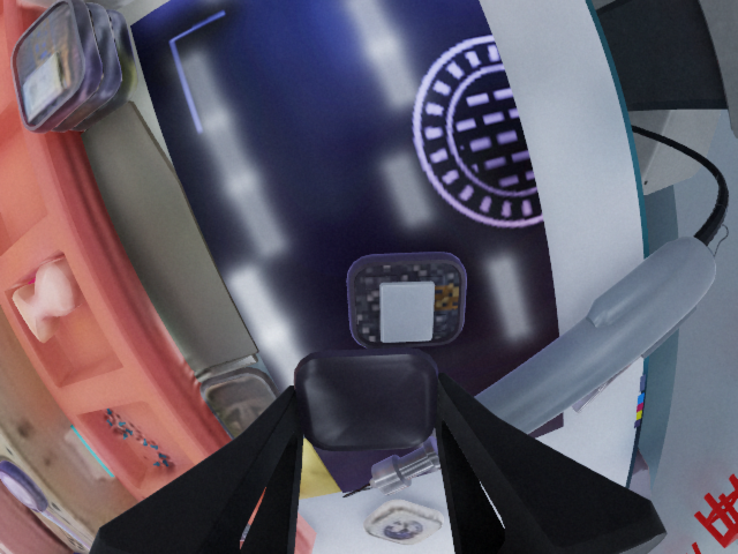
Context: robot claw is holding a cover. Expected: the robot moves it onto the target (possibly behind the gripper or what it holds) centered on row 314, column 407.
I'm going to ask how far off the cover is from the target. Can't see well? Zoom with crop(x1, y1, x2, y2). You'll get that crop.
crop(230, 220, 520, 510)
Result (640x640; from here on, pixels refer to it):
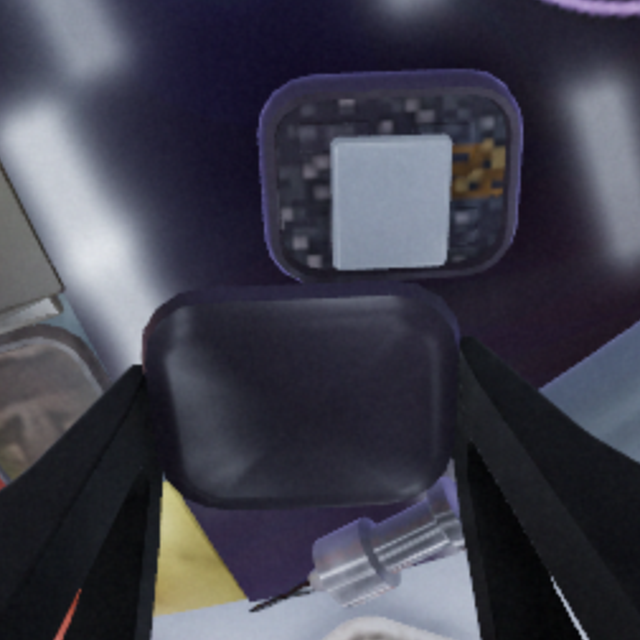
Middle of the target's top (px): (392, 208)
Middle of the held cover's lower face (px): (303, 399)
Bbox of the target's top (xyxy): [330, 138, 454, 273]
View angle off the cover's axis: 33°
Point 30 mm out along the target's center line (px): (417, 304)
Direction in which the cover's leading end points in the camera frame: [-0.02, -0.23, 0.97]
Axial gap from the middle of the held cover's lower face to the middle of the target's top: 33.6 mm
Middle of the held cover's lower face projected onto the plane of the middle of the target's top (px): (300, 277)
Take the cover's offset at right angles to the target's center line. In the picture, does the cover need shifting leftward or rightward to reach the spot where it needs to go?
It needs shifting rightward.
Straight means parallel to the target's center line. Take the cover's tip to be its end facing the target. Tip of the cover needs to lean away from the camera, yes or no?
No
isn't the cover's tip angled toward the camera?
no
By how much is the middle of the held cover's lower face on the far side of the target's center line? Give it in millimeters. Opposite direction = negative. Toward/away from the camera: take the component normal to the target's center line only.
10.9
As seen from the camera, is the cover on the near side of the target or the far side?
far
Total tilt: 6°
